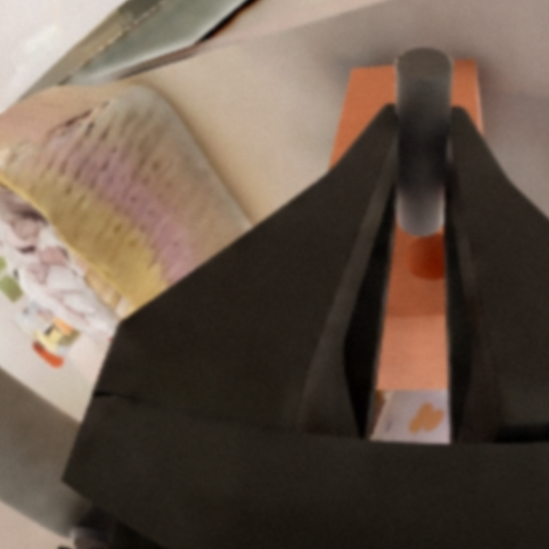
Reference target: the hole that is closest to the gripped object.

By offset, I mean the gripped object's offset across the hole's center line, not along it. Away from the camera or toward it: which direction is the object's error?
Toward the camera.
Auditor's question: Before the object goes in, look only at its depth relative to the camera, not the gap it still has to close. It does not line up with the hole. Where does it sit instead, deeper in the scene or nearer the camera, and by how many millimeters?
Nearer the camera, 8.4 mm
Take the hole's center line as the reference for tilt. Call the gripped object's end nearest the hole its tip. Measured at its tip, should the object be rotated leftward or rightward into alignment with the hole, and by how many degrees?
Rightward, 9°
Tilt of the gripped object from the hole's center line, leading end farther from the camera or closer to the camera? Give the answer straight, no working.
Farther
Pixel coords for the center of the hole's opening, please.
[433, 256]
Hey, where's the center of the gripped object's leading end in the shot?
[420, 222]
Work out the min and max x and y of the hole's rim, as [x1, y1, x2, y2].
[404, 233, 463, 280]
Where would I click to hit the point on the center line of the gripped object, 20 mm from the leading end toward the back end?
[421, 161]
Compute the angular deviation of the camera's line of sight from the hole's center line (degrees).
37
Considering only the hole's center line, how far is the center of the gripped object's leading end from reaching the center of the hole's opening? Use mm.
24.5 mm
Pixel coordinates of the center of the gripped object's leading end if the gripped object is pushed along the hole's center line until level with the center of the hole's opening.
[434, 282]
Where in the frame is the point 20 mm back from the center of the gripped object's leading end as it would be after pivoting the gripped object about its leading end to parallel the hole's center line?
[406, 160]
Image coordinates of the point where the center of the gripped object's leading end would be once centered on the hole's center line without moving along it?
[420, 194]
